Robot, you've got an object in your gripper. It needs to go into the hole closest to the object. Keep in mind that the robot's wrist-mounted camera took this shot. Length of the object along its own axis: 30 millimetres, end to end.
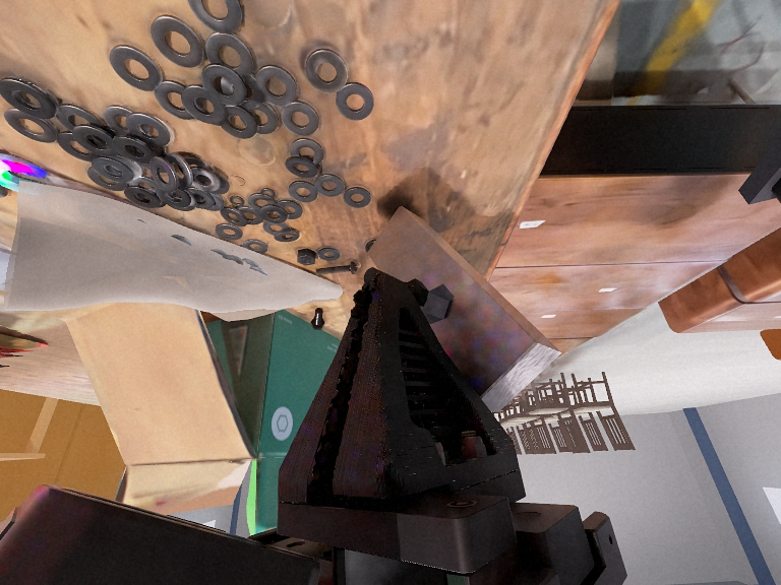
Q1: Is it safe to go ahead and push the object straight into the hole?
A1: Not yet. Tilt the object's back end 2° toward the bottom of the picture, pivoting on its leading end. Shift the object 2.0 mm toward the viewer. Then slide it straight in.

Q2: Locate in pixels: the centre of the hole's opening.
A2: (436, 304)

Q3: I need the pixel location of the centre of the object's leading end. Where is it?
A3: (417, 297)

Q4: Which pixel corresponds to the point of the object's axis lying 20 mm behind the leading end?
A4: (386, 283)

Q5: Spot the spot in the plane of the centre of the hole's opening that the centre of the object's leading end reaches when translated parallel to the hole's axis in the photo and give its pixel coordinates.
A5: (433, 303)

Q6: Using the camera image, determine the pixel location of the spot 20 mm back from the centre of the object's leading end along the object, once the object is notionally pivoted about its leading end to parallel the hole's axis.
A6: (385, 285)
